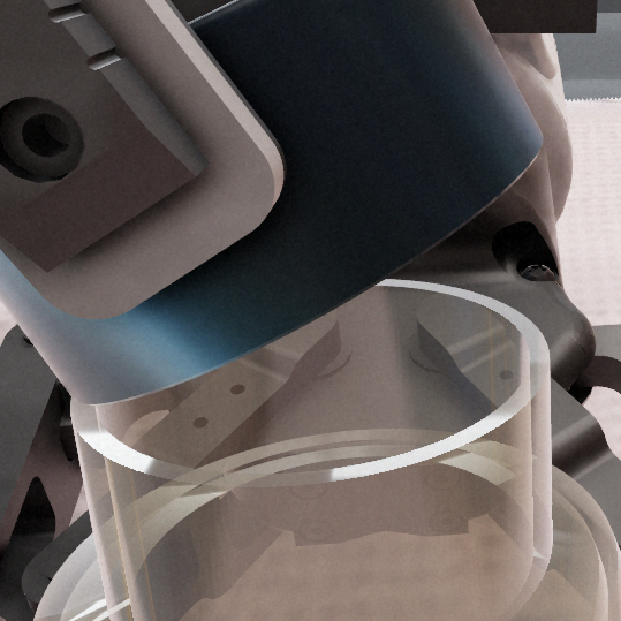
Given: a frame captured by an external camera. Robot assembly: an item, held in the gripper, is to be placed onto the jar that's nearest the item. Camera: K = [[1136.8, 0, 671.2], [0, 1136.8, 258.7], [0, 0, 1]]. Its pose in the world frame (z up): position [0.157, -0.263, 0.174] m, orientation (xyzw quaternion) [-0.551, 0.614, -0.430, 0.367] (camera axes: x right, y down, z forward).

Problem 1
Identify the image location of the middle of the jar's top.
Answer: x=322, y=363

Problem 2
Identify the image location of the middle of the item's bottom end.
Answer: x=317, y=252

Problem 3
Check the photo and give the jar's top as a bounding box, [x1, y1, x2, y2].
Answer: [71, 278, 550, 487]

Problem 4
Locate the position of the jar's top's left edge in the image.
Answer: x=69, y=392

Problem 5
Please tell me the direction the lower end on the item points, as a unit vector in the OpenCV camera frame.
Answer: [0.42, 0.85, 0.33]

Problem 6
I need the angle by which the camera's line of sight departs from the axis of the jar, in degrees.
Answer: 64.4

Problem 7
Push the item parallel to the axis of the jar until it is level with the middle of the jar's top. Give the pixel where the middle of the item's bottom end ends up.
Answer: x=328, y=364

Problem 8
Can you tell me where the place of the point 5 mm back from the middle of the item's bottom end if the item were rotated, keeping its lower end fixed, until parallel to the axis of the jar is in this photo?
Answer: x=313, y=212

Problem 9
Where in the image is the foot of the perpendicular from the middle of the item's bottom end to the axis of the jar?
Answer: x=311, y=251

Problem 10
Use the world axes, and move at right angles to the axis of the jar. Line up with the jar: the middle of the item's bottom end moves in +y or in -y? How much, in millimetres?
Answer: 0.7 mm +y

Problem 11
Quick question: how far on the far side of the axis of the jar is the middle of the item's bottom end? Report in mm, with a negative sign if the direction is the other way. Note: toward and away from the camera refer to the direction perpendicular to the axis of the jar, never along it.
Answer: -0.5

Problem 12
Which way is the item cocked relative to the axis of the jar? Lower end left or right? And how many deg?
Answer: 25.0° right

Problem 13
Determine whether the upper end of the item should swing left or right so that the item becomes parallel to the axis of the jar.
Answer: Right

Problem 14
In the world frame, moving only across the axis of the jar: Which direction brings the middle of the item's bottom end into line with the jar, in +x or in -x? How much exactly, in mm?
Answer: 0.4 mm +x

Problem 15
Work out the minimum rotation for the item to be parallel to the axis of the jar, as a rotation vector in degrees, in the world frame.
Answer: [26, -3, 0]

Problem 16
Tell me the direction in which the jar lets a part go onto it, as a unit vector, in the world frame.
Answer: [0.00, 0.00, -1.00]

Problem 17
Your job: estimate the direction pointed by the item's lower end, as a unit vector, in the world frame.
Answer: [-0.06, -0.44, -0.90]

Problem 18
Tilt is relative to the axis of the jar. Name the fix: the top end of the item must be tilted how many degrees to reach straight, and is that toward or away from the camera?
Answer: 8.8 degrees toward the camera

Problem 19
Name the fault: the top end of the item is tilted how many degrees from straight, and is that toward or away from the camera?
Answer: 8.8 degrees away from the camera

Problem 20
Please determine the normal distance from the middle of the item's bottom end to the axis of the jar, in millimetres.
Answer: 0.8
